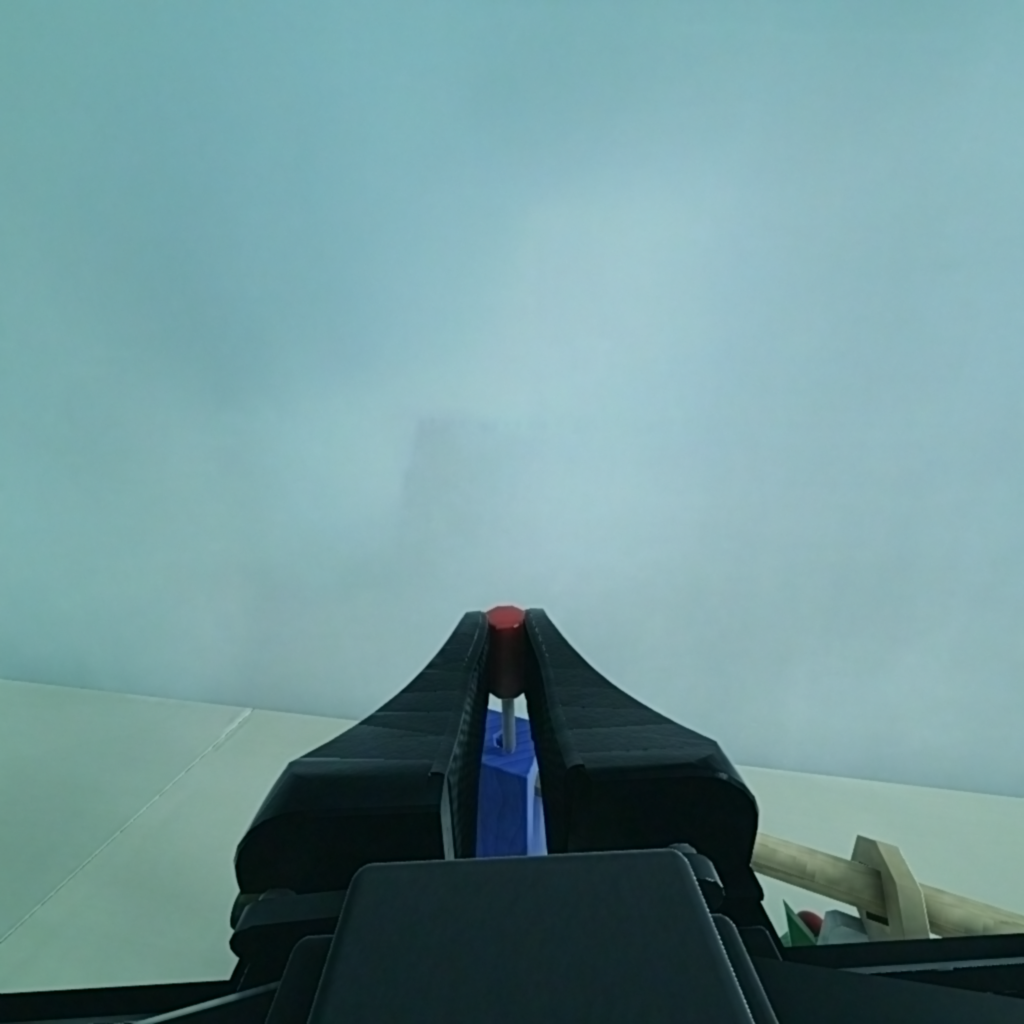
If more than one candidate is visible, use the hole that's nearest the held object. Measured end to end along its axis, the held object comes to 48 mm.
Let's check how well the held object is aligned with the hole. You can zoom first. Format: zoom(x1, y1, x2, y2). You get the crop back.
zoom(450, 680, 590, 820)
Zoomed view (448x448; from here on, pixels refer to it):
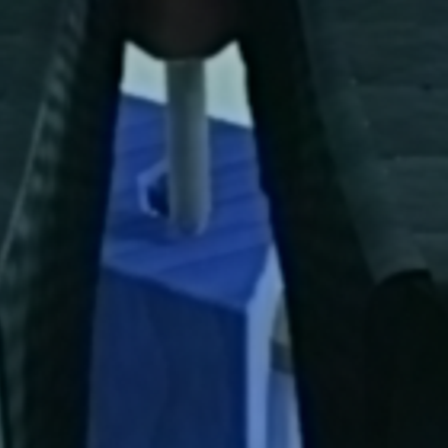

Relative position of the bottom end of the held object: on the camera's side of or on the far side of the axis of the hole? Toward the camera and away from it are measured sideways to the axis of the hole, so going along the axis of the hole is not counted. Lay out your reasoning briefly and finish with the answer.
Lower end at (190, 229), hole at (174, 187)
Gap along the axis ≈ 1.2 mm
Pushed straight in, it lands at (190, 240)
Its miss has a component of 53.1 px towards the camera
Scale that way ≈ 8.14 px/mm
Offset = 53.1 / 8.14 = 6.5 mm
Final answer: camera's side

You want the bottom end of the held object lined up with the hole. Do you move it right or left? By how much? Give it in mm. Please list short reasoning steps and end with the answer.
Lower end at (190, 229), hole at (174, 187)
Gap along the axis ≈ 1.2 mm
Pushed straight in, it lands at (190, 240)
Its miss has a component of 15.2 px right
Scale that way ≈ 9.79 px/mm
Offset = 15.2 / 9.79 = 1.6 mm
Final answer: left, 1.6 mm

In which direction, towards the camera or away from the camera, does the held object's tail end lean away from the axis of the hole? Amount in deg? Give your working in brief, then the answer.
If it were straight, the held object would be seen about 44° from end-on
It's seen about 45° from end-on
Its tail end leans 45 - 44 = 1° away from the camera, so its lower end points towards the camera
Final answer: away, 1°
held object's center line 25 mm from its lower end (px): (183, 11)
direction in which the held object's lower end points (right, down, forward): [0.03, 0.97, 0.23]
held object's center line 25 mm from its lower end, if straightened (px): (186, 13)
